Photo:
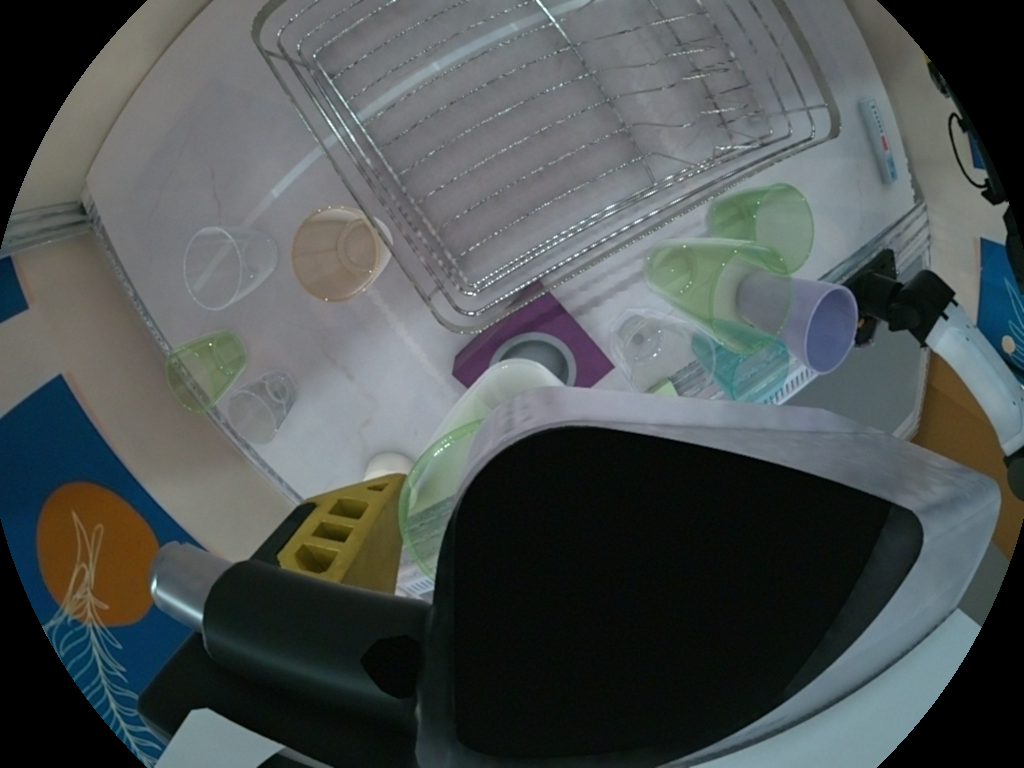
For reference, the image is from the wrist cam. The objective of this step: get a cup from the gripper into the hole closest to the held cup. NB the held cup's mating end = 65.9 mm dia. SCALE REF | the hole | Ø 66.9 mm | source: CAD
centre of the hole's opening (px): [532, 375]
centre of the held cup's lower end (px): [517, 401]
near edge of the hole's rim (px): [524, 341]
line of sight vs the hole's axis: 25 degrees
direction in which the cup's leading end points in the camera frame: [0.00, -0.26, 0.96]
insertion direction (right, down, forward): [-0.07, -0.43, 0.90]
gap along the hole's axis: 82 mm
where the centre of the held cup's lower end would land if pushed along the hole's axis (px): [509, 357]
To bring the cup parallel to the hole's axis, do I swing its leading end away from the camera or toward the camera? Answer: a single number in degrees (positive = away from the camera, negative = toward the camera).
-11
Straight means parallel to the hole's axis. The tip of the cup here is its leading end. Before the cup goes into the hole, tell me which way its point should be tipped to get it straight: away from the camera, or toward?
Toward
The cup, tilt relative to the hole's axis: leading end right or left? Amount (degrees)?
right, 2 degrees
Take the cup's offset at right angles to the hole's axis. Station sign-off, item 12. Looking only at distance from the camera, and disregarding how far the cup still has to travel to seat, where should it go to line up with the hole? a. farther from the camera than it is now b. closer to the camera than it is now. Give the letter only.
a
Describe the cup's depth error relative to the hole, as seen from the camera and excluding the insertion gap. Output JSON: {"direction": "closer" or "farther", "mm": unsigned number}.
{"direction": "closer", "mm": 22}
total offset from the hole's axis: 27 mm
